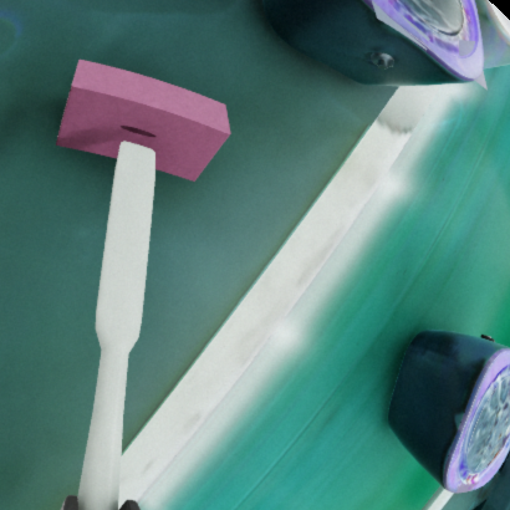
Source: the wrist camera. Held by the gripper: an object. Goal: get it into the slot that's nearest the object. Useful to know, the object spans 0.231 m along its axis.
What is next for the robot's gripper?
Shift the object 3.9 mm away from the camera. Then push it straight in.

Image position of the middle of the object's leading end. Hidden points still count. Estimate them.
(138, 145)

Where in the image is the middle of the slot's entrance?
(138, 131)

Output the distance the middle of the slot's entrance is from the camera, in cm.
21.2 cm

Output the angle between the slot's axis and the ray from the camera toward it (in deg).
38.5

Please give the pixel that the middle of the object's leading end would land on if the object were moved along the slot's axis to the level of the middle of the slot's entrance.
(139, 125)
